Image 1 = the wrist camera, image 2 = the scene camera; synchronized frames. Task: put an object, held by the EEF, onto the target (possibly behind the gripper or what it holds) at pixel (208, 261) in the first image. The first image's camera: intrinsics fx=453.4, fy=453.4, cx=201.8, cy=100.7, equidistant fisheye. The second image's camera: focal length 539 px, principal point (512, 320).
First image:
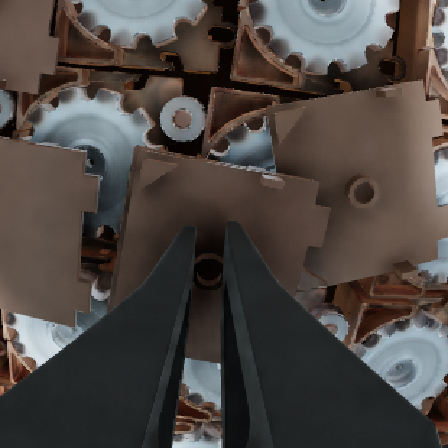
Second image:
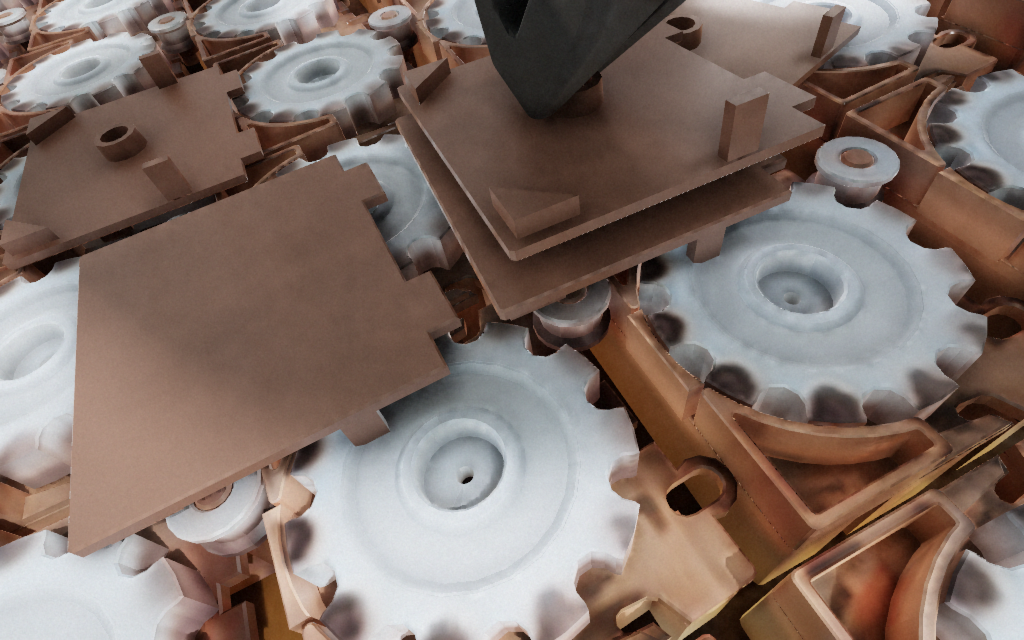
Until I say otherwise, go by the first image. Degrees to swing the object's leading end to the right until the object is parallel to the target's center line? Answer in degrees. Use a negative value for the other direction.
1
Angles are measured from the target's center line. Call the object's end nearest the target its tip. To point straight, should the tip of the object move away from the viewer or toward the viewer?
toward
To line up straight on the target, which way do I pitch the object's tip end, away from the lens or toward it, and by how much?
Toward the lens, 4°
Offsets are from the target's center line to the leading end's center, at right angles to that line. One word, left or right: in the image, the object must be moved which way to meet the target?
left
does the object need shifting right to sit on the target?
no
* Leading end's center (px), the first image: (218, 269)
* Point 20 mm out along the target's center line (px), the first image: (205, 291)
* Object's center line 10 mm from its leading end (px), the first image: (218, 281)
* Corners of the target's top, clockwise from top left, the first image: (132, 144), (323, 181), (274, 357), (103, 324)
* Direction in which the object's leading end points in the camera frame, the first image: [0.02, 0.04, 1.00]
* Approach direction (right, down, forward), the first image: [0.04, -0.03, 1.00]
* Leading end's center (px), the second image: (587, 109)
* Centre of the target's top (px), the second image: (575, 144)
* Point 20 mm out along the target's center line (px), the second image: (569, 27)
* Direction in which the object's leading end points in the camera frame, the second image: [0.15, 0.66, 0.74]
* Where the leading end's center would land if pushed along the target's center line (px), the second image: (588, 137)
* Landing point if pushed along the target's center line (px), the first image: (218, 261)
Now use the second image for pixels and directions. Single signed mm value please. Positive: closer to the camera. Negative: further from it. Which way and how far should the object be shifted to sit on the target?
1.7
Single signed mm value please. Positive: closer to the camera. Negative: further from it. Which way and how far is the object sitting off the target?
-1.7
